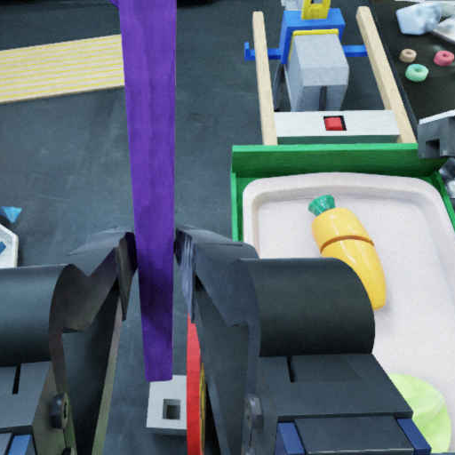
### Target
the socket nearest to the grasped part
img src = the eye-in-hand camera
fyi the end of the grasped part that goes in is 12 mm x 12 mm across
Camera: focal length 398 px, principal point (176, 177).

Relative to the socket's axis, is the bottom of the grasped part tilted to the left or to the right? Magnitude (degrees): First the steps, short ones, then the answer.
Bottom at (158, 371)
50 mm back along its center line: (156, 306)
If it were straight, that would be at (142, 338)
The difference has a component of 12.1 px to the right
At about 2.63 px/mm, that's 12.1 / 2.63 = 4.6 mm
Its rear end leans asin(4.6 / 50) = 5° that way, so its bottom points to the left
Answer: left, 5°

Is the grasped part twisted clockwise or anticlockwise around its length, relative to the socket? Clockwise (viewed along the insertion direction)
anticlockwise

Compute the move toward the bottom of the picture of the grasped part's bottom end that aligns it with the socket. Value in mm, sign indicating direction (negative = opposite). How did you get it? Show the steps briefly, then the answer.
Bottom at (158, 371), socket at (171, 409)
Gap along the axis ≈ 136.2 mm
Pushed straight in, it lands at (180, 417)
Its miss has a component of 8.7 px toward the bottom of the picture
Scale that way ≈ 1.57 px/mm
Offset = 8.7 / 1.57 = 5.5 mm
Answer: -5.5

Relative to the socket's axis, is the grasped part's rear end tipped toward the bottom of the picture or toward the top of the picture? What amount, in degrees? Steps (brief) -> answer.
Bottom at (158, 371)
50 mm back along its center line: (156, 306)
If it were straight, that would be at (142, 338)
The difference has a component of 33.3 px toward the top of the picture
At about 2.66 px/mm, that's 33.3 / 2.66 = 12.5 mm
Its rear end leans asin(12.5 / 50) = 14° that way, so its bottom points toward the bottom of the picture
Answer: up, 14°
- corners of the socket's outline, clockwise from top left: (163, 398), (180, 399), (179, 419), (162, 418)
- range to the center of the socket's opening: 34.1 cm
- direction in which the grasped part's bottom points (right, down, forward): [-0.01, 0.80, 0.60]
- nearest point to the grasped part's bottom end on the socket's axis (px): (144, 359)
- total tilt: 15°
